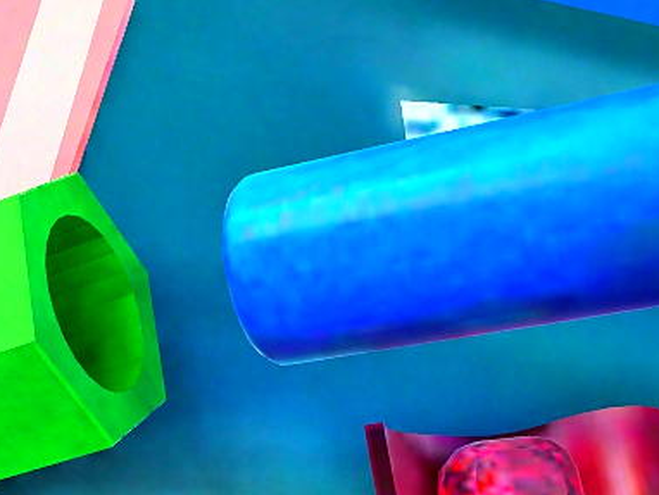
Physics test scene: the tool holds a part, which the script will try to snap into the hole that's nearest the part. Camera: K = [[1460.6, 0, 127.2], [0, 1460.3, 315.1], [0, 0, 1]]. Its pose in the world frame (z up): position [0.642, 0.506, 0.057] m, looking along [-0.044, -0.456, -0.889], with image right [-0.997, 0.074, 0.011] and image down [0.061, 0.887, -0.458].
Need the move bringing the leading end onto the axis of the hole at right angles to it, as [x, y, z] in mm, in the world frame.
[-0.9, -4.4, -1.4]
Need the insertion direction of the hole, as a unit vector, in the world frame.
[0.86, 0.00, -0.51]
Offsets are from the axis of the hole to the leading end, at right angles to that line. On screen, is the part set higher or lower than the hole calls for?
lower
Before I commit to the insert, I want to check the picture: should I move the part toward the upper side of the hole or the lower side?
Move it toward the upper side in the picture.
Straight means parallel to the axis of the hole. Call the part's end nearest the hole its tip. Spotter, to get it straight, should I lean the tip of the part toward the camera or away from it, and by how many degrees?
Toward the camera, 2°
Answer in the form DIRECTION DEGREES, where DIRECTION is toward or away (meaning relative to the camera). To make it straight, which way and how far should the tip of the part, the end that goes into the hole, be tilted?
toward 2
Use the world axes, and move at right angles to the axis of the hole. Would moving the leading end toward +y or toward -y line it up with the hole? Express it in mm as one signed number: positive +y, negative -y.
-4.4
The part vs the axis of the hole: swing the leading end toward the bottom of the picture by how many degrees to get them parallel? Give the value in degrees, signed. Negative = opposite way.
7
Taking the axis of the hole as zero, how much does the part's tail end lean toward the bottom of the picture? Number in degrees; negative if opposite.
7
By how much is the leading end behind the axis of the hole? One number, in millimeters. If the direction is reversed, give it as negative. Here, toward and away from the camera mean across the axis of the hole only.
-3.7
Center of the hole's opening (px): (96, 303)
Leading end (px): (255, 272)
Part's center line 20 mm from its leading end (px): (406, 244)
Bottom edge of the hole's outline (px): (126, 391)
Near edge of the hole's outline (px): (55, 316)
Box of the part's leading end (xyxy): [216, 180, 290, 364]
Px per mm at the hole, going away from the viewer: 3.2
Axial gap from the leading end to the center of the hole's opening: 24.5 mm
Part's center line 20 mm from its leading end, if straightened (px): (402, 223)
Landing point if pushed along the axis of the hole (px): (92, 327)
